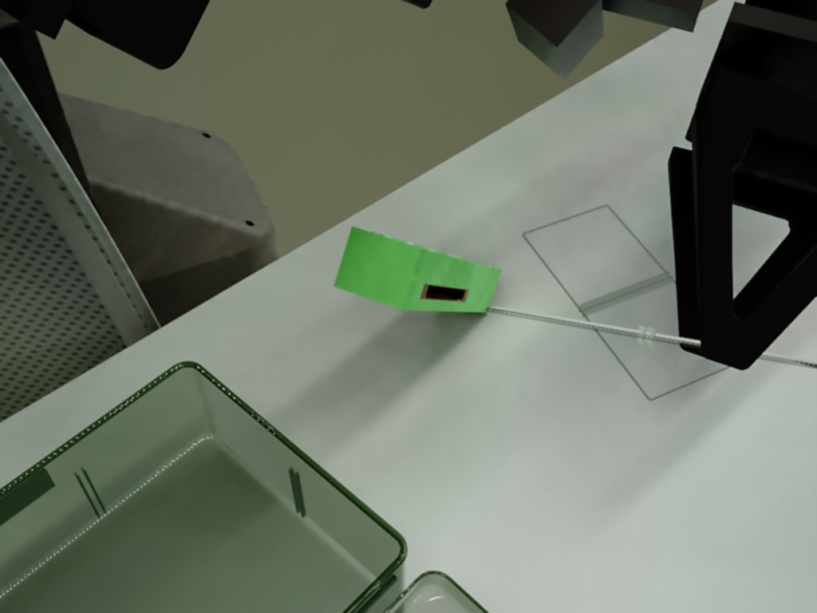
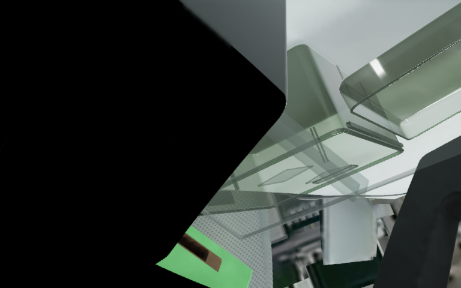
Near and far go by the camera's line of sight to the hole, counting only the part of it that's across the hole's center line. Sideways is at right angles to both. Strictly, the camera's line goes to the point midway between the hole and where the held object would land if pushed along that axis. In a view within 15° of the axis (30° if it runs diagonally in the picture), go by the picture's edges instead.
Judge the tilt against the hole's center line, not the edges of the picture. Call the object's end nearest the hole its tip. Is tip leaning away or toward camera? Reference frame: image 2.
away

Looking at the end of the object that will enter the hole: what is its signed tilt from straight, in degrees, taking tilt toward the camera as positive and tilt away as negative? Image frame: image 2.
-9°
